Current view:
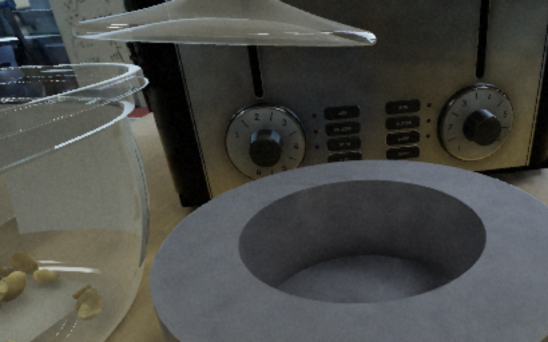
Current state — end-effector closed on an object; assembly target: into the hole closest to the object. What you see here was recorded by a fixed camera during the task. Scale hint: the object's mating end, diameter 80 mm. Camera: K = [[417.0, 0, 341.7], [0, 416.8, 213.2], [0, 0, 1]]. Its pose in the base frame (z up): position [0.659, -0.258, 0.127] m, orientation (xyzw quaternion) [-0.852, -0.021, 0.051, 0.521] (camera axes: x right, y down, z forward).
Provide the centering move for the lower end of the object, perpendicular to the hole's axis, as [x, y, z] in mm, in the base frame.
[32.9, -0.9, 0.0]
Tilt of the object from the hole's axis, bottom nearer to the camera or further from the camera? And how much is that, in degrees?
3.2° nearer
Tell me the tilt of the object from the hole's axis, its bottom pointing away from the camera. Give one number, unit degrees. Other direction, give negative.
-3.2
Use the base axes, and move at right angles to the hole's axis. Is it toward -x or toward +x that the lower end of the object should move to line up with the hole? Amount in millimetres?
32.9 mm +x
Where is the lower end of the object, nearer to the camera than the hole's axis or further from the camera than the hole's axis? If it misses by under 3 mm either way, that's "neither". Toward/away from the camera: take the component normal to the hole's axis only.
further
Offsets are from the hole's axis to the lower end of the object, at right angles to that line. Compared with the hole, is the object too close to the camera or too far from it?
Too far
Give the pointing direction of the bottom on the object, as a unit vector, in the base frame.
[-0.09, -0.07, -0.99]
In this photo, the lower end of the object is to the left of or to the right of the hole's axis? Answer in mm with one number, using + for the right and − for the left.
-32.0
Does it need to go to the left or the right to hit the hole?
right
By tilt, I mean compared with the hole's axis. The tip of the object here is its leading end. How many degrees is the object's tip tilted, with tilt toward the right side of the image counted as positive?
-5.8°
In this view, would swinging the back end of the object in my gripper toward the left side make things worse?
No
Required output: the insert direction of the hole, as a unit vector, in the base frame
[0.00, 0.00, -1.00]
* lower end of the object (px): [236, 41]
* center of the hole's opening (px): [359, 226]
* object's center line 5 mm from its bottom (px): [234, 22]
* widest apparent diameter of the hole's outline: 247 px
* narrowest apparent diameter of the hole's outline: 122 px
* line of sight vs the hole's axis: 61.3°
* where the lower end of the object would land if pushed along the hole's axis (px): [266, 226]
